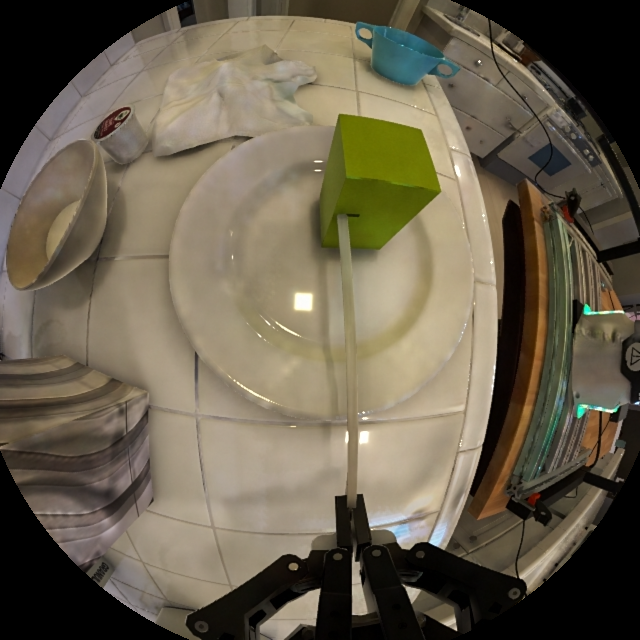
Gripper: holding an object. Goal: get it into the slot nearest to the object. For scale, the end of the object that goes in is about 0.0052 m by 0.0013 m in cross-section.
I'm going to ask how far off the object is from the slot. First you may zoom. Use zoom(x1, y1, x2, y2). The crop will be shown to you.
zoom(290, 180, 390, 280)
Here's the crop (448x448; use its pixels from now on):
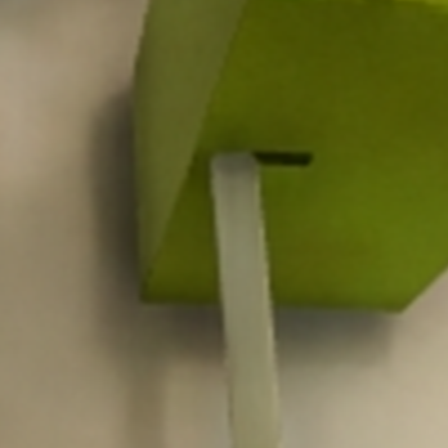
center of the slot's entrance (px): (280, 158)
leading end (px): (233, 155)
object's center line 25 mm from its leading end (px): (249, 381)
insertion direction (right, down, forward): [-0.03, -1.00, 0.05]
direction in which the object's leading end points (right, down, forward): [-0.04, -1.00, 0.04]
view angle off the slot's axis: 62 degrees
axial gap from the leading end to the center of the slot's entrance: 1.3 mm
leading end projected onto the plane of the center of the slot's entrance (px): (232, 145)
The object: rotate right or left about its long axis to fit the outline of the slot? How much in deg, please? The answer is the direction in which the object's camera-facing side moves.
Can't tell exactly from this view: somewhere between 0 degrees and 42 degrees right. I'd look again from closer, or from another side.
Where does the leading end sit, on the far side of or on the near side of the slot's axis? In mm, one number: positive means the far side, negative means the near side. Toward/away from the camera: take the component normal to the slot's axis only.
-3.7
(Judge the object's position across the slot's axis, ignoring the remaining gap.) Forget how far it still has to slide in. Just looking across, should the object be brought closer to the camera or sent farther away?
farther away
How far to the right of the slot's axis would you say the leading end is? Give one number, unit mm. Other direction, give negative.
-5.0
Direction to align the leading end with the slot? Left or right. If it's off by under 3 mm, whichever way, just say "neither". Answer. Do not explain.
right
